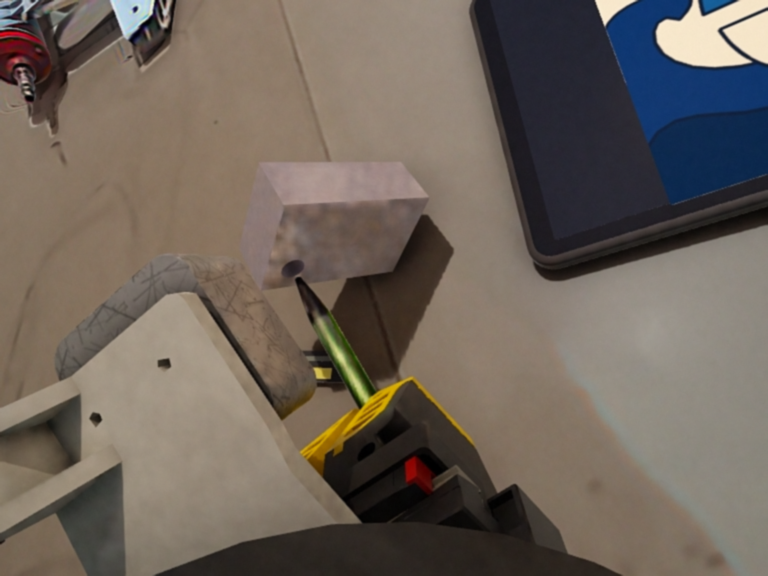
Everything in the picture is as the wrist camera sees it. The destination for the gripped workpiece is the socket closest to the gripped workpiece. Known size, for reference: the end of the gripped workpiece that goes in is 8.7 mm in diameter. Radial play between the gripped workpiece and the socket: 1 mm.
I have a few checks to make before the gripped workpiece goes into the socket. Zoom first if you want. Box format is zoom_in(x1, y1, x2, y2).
zoom_in(240, 220, 360, 340)
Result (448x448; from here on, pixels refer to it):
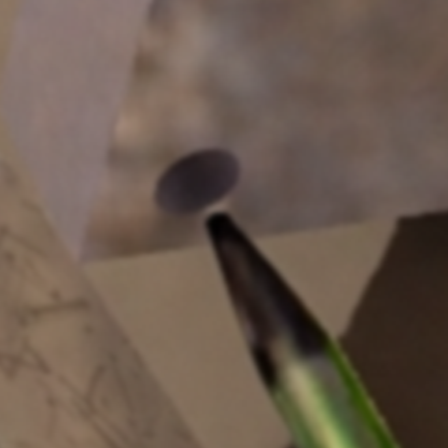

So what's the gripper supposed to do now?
Tilt the gripped workpiece's tail end 12° toward the camera, pivoting on its leading end. Then push it straight in.

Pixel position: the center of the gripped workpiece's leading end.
(212, 212)

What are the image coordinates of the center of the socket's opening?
(197, 182)

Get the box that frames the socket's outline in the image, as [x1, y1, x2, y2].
[153, 149, 240, 214]

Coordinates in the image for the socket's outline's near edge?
(183, 156)

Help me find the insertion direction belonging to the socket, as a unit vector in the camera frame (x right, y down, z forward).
[-0.47, -0.72, 0.51]

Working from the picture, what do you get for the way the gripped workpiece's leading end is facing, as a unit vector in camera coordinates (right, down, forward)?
[-0.51, -0.80, 0.31]

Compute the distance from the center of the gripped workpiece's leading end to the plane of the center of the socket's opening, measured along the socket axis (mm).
5 mm

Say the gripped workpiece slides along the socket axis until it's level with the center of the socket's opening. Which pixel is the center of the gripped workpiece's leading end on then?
(196, 183)

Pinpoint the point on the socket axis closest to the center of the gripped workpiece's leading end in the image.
(213, 210)
